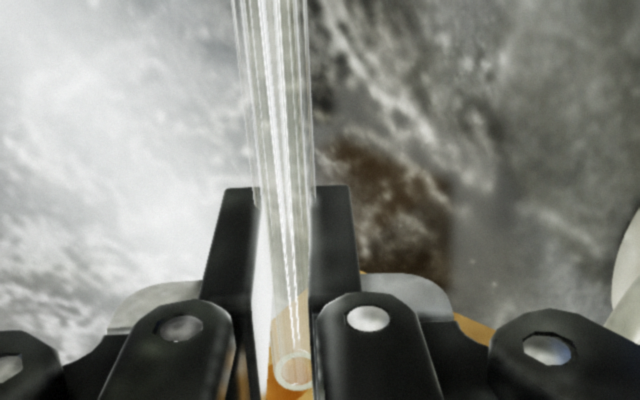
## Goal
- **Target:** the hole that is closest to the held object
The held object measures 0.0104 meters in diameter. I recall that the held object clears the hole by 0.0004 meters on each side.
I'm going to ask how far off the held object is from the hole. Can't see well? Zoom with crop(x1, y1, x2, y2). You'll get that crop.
crop(180, 200, 380, 400)
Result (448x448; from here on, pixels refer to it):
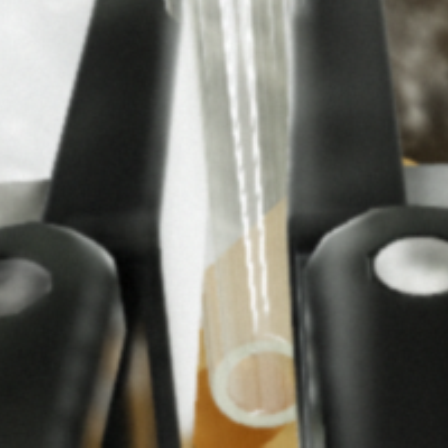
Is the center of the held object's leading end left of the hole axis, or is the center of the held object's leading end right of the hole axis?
right
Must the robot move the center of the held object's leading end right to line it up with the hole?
no
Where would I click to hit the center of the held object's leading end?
(266, 383)
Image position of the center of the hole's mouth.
(235, 404)
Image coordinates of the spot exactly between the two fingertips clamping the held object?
(245, 82)
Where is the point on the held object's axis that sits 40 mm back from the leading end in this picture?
(238, 36)
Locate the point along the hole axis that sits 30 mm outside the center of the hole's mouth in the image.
(179, 166)
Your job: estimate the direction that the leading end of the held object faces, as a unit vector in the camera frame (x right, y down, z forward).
[0.03, 0.82, 0.57]
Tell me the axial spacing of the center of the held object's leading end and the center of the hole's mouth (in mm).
2.2 mm
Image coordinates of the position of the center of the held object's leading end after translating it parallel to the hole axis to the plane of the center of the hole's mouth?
(269, 399)
